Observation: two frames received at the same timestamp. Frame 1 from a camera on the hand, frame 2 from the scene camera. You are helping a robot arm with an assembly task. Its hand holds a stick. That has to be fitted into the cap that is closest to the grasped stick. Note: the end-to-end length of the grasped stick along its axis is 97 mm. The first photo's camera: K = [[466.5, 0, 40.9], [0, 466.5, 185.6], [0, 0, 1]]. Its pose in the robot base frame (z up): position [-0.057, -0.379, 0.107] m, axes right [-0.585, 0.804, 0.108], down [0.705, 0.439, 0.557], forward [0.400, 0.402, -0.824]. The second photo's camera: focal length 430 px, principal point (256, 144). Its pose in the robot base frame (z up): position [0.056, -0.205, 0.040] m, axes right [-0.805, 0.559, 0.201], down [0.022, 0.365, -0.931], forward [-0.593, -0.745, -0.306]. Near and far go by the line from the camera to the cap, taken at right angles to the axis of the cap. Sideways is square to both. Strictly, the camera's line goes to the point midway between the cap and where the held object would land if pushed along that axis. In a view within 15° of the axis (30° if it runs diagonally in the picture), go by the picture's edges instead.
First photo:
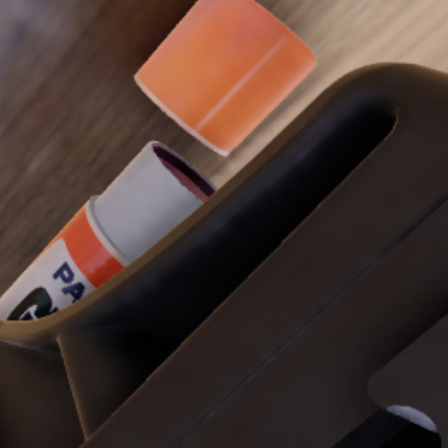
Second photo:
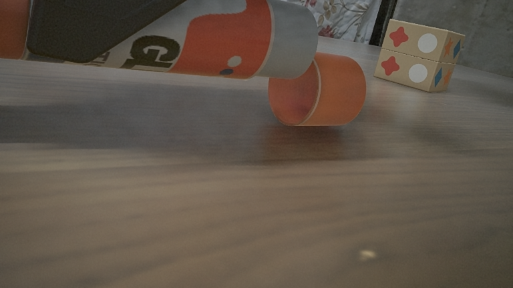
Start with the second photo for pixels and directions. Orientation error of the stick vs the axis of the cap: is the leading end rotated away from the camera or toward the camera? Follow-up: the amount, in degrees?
0°
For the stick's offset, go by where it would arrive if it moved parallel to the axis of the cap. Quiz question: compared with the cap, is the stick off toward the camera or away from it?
Toward it
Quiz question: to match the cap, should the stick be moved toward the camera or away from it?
Away from it
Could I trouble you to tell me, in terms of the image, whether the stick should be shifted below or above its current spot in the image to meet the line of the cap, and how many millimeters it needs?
Below, 15.0 mm
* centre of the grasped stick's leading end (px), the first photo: (194, 179)
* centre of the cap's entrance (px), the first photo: (179, 115)
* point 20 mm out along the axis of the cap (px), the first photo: (122, 177)
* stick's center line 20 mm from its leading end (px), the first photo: (130, 243)
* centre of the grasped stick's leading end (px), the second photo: (292, 42)
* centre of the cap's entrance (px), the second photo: (291, 87)
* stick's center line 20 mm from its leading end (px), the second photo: (242, 34)
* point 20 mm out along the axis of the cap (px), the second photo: (244, 84)
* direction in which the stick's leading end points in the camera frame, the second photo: [0.80, -0.02, 0.59]
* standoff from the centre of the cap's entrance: 6.5 mm
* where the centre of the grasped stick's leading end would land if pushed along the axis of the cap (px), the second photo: (307, 44)
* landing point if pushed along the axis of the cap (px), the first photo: (217, 156)
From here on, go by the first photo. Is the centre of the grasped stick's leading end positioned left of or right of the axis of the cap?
right
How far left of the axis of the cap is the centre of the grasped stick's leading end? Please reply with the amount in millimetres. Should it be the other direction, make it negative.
-11.7
